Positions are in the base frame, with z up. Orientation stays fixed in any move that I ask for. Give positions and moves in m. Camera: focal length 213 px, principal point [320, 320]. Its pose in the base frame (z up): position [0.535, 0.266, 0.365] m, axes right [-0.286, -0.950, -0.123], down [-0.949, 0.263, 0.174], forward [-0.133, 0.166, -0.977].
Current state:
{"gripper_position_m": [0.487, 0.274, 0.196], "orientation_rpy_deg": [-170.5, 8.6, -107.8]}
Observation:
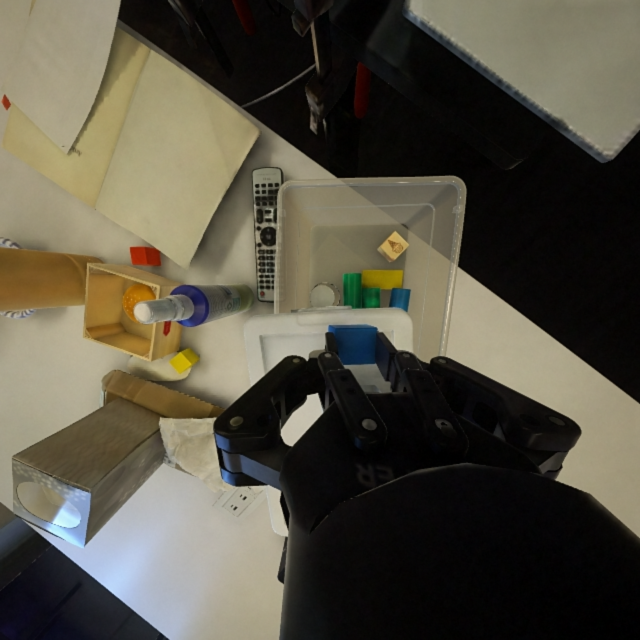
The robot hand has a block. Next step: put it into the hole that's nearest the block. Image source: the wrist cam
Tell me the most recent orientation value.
[-170.5, 8.6, -107.8]

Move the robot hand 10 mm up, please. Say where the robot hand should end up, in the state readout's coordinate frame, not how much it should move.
[0.487, 0.274, 0.206]
